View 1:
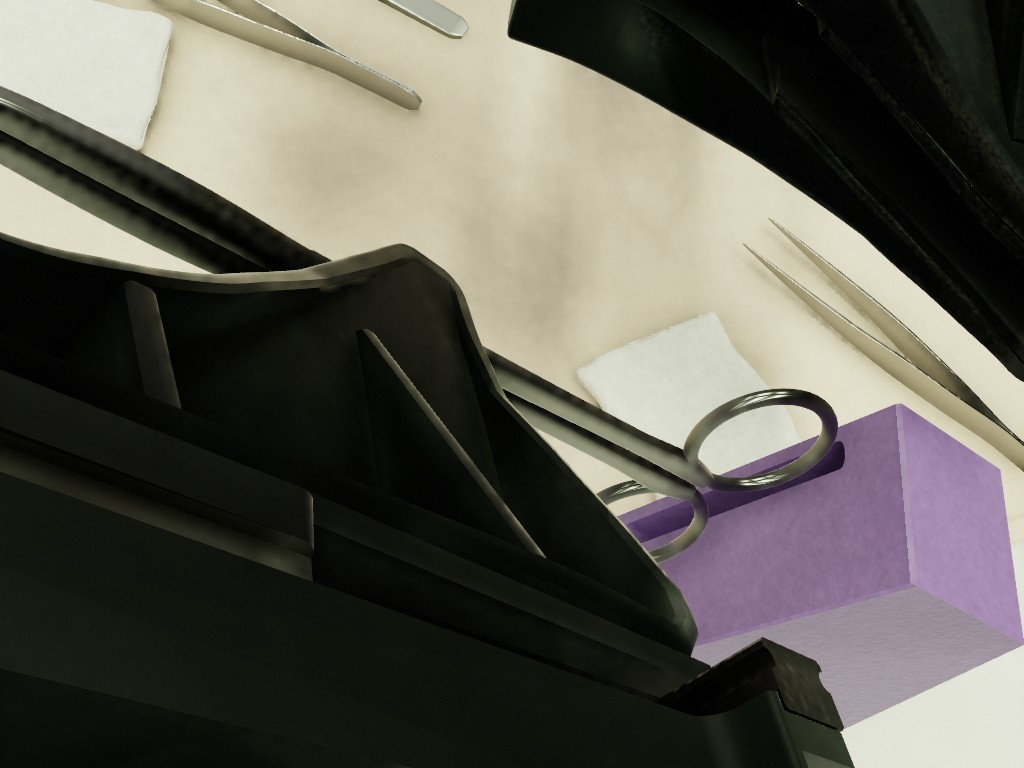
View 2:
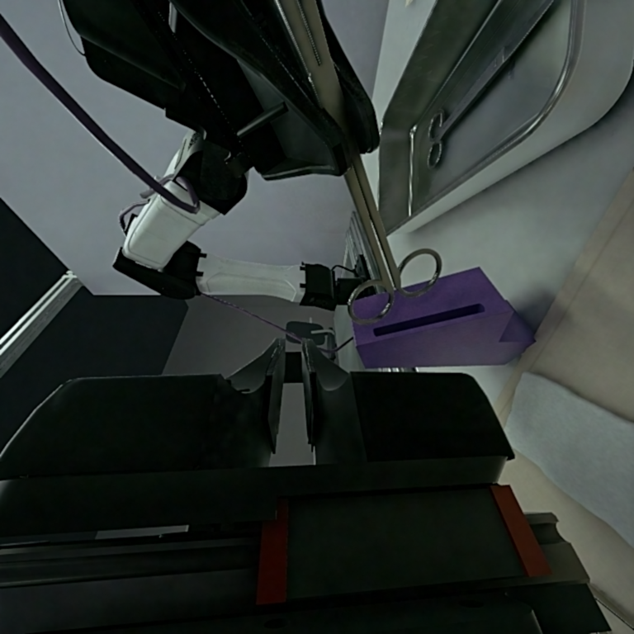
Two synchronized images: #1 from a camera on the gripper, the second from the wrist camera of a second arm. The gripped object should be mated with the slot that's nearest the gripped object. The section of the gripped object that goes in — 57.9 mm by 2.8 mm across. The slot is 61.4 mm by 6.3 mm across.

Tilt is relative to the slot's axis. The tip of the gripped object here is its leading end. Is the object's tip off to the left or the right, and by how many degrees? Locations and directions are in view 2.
The right, 9°
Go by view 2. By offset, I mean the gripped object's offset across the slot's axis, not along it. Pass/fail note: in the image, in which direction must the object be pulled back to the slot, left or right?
Right
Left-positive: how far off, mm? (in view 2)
13.4 mm
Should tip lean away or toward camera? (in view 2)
away
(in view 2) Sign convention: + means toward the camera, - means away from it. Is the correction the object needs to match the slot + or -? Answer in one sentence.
The correction is +.
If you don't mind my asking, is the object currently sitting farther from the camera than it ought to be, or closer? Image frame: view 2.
farther
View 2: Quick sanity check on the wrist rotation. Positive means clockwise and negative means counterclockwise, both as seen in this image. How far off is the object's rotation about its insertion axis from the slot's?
-18°
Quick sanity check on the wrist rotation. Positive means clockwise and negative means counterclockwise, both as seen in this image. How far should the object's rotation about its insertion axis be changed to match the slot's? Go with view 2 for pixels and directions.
18°
